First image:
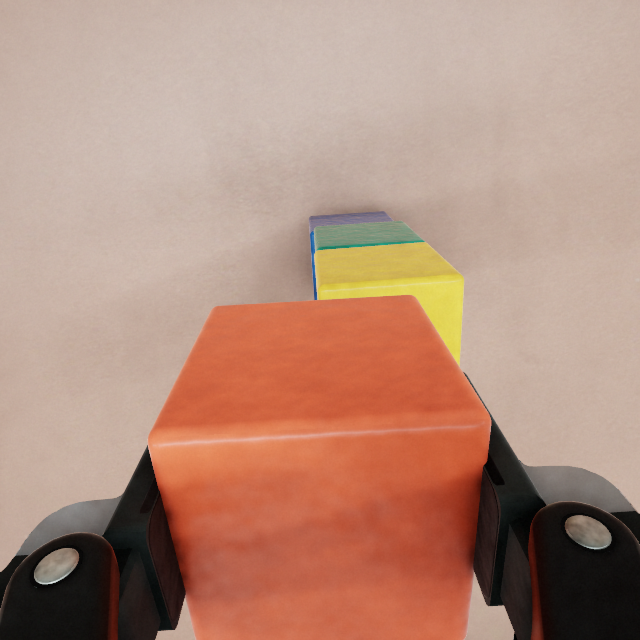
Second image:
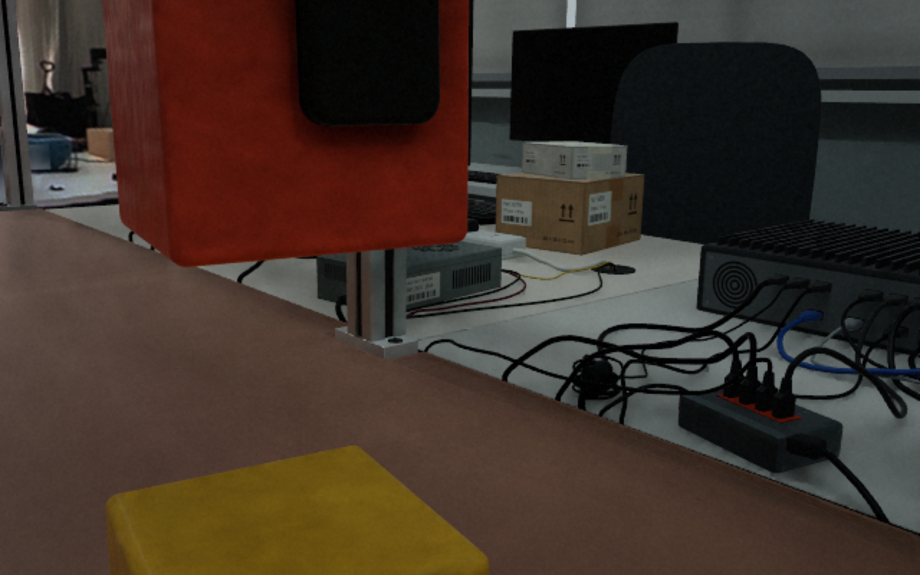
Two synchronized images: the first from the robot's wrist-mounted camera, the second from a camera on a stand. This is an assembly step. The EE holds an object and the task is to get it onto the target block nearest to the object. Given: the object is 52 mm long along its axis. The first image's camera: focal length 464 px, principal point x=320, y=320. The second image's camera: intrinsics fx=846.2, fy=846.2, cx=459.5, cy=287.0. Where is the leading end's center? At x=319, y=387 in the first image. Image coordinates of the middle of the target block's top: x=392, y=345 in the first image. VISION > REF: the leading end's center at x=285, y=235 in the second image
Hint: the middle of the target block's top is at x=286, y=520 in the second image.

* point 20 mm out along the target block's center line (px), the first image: x=404, y=373
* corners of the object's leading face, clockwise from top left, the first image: x=211, y=303, x=416, y=292, x=410, y=458, x=236, y=468
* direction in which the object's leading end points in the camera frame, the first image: [-0.03, -0.40, 0.92]
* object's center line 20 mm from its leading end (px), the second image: x=281, y=125
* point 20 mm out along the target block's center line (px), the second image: x=282, y=405
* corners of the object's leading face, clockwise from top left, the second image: x=120, y=227, x=358, y=212, x=470, y=243, x=174, y=271
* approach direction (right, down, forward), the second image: [-0.02, 0.98, 0.22]
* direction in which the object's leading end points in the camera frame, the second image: [0.00, 0.98, 0.21]
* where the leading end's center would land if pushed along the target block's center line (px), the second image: x=291, y=449
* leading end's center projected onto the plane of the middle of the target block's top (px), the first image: x=314, y=324
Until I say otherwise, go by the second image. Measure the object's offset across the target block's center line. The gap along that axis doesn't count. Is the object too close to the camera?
No.
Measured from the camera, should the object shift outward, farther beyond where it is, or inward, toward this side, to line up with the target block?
Inward
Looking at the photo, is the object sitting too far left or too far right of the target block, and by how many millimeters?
Too far right, 1 mm
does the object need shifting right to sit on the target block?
no
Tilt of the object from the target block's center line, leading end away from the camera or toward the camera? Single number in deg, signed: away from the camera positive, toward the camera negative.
0
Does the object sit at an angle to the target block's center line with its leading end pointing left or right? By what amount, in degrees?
1° right
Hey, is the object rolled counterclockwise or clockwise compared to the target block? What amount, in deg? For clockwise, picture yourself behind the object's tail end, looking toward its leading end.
1° clockwise
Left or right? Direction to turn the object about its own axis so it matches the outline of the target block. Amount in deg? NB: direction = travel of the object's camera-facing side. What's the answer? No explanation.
1° right
